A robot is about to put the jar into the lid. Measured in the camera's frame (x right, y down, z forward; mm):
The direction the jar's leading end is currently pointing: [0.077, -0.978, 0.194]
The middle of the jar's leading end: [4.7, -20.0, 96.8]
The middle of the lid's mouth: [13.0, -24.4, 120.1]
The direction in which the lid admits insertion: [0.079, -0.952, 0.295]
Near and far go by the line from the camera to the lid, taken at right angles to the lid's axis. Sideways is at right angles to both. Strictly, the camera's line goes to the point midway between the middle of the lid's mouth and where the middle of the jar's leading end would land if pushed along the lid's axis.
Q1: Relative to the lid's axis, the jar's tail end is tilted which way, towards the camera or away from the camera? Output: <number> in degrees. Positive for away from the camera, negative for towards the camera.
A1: 6
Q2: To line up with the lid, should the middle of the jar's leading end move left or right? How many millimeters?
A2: right, 6 mm
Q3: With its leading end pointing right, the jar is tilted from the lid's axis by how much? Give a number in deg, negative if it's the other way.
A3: 0
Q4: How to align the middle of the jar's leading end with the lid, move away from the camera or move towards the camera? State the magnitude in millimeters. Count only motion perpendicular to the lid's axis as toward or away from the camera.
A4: away, 21 mm
